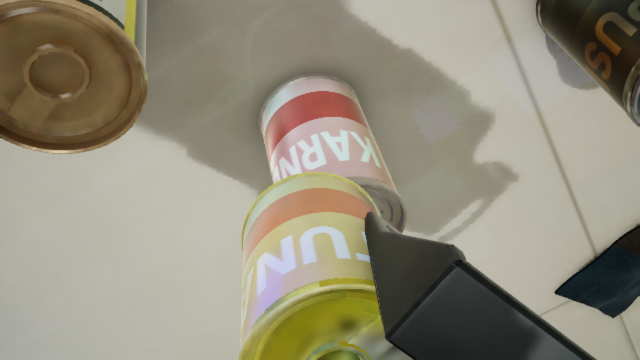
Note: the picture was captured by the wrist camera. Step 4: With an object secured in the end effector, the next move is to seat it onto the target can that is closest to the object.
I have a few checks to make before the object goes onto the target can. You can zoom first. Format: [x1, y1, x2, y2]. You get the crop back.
[120, 20, 460, 360]
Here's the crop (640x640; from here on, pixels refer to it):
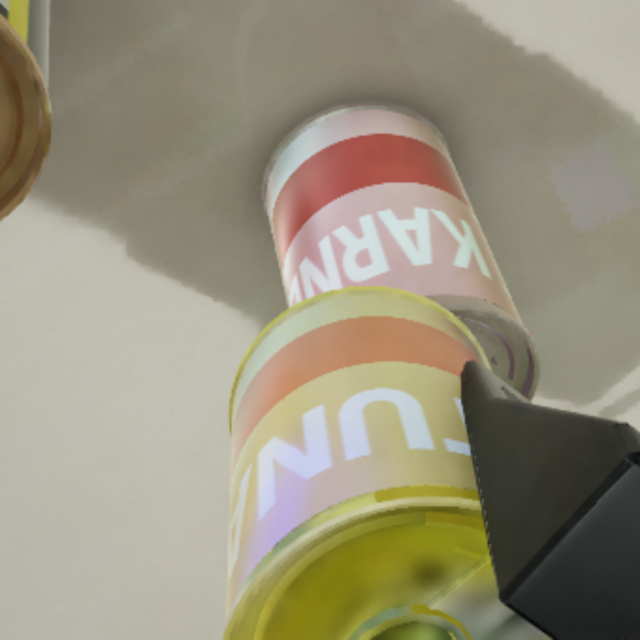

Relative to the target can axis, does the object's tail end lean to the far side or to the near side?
Near side

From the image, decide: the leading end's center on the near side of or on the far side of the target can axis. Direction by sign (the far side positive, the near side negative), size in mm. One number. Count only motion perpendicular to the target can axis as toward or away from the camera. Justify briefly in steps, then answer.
Leading end at (363, 409), target can at (426, 394)
Gap along the axis ≈ 17.2 mm
Pushed straight on, it lands at (347, 350)
Its miss has a component of 64.7 px to the near side
Scale that way ≈ 3.11 px/mm
Offset = 64.7 / 3.11 = 20.8 mm
So: -20.8

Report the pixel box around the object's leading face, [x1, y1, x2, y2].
[230, 285, 494, 523]

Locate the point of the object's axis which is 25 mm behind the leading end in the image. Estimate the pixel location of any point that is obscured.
(375, 472)

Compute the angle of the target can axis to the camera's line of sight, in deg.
49

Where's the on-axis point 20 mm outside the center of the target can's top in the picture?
(448, 462)

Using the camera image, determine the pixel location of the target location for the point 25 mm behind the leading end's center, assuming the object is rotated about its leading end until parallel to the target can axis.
(389, 508)

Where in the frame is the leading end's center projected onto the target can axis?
(444, 452)

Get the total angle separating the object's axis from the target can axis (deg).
21
